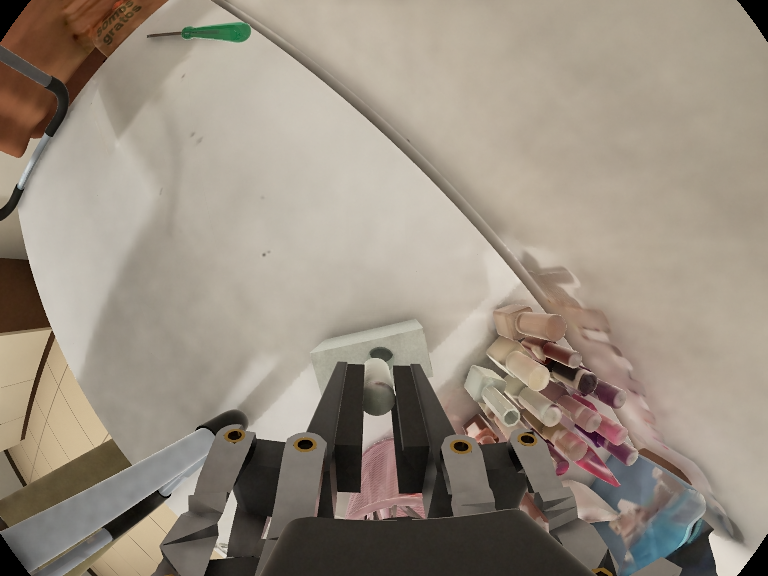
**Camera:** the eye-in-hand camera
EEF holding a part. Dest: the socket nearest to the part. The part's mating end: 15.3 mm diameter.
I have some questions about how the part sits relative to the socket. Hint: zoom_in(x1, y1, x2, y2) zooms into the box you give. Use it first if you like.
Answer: zoom_in(340, 330, 440, 430)
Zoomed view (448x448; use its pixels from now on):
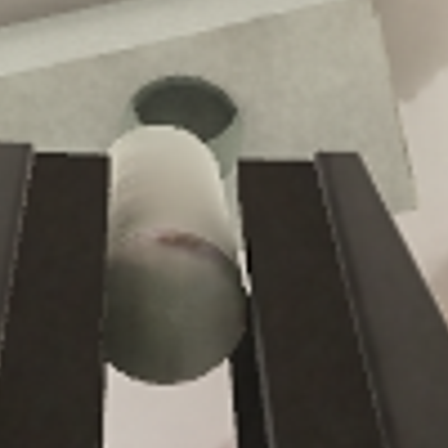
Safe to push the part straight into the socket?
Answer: No. Swing the part's back end 4.2° to the left, pivoting on its leading end. Shift the part 2.1 mm to the right. Then push it straight in.
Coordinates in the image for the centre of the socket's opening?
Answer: (181, 135)
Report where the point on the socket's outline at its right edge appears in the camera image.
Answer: (244, 135)
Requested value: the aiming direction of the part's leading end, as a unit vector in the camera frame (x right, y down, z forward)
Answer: [-0.06, 0.02, 1.00]
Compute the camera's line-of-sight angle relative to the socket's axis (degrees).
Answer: 13.5°
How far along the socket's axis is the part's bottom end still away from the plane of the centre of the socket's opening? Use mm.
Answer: Unclear when looking along the axis: about 6 to 27 mm. A side view would help.
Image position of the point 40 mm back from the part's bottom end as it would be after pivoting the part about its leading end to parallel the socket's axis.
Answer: (141, 292)
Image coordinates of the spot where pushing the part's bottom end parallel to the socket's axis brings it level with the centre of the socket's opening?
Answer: (165, 136)
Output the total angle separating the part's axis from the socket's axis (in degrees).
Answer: 4.4°
